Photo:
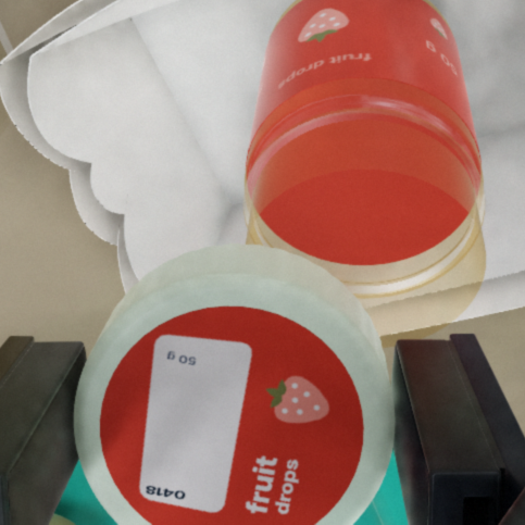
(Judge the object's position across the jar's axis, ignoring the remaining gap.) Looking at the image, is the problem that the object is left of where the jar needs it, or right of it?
It's left of it.
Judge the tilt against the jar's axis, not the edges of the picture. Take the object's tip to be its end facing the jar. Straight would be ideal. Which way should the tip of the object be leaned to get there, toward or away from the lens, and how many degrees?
Toward the lens, 24.2°
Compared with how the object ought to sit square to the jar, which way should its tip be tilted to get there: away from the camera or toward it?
Toward it
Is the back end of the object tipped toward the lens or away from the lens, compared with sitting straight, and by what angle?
Toward the lens, 24.2°
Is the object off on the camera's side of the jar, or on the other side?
the other side
